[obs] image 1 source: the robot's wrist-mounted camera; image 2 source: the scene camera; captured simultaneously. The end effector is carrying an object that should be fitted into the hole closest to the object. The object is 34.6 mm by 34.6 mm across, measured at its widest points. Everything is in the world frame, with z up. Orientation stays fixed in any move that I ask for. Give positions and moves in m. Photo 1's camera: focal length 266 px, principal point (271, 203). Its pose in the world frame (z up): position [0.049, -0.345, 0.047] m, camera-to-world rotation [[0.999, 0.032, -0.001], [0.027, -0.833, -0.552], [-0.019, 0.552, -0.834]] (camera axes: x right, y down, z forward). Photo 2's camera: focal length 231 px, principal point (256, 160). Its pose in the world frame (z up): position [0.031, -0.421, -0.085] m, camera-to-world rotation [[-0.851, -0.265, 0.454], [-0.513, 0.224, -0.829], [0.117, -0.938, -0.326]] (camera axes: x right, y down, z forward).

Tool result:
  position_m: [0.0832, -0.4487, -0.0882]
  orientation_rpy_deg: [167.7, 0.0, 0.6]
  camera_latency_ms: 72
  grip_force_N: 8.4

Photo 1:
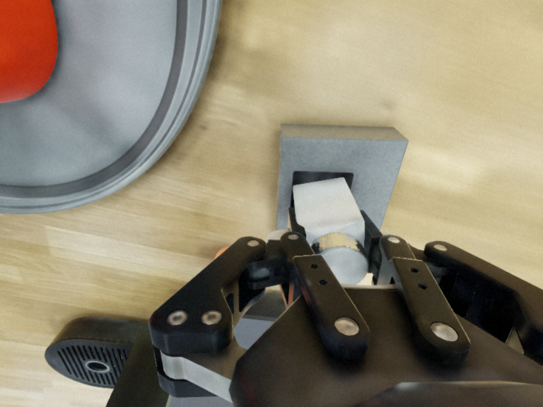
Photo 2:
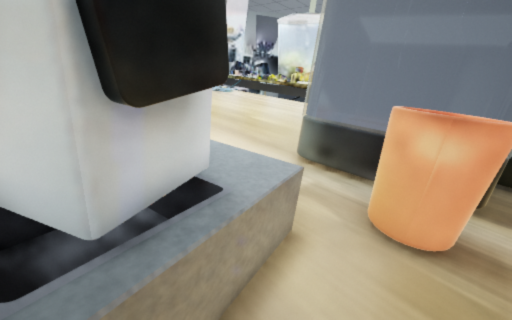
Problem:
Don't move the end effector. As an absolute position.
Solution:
[0.0832, -0.4487, -0.0882]
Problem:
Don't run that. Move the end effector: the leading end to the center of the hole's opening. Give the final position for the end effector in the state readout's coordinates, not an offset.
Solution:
[0.0827, -0.4464, -0.0904]
